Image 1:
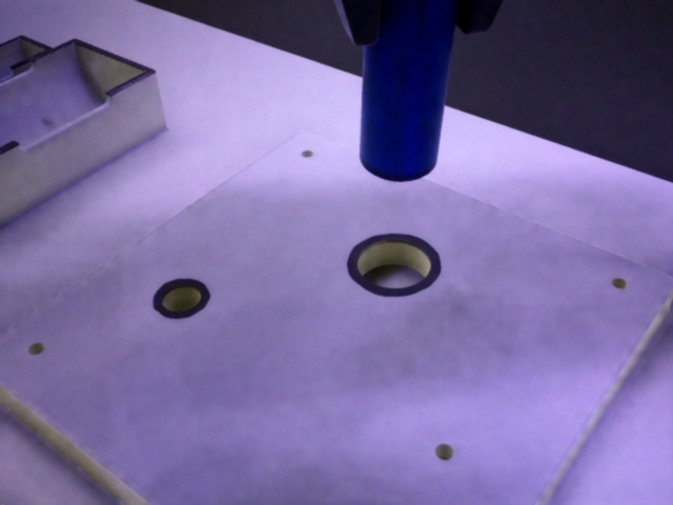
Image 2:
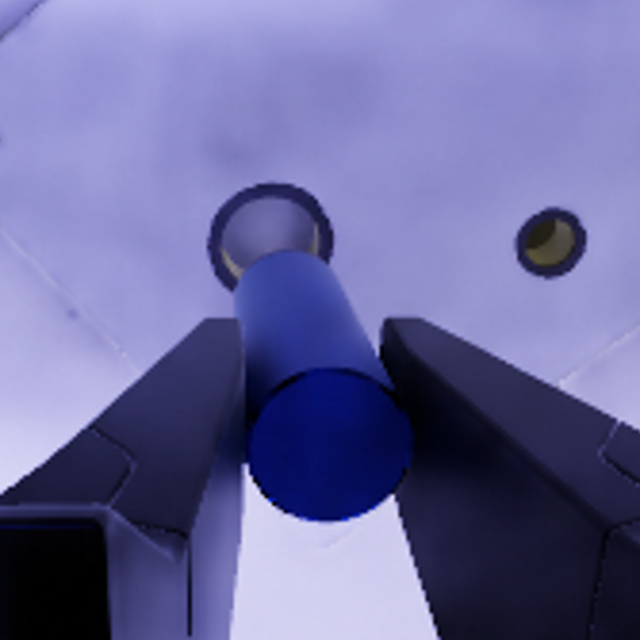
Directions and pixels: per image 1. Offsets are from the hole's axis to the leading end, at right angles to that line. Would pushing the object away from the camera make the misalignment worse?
No
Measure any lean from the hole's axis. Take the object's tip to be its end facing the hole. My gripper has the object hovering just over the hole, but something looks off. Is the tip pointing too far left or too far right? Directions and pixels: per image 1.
Too far left.
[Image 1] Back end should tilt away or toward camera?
away
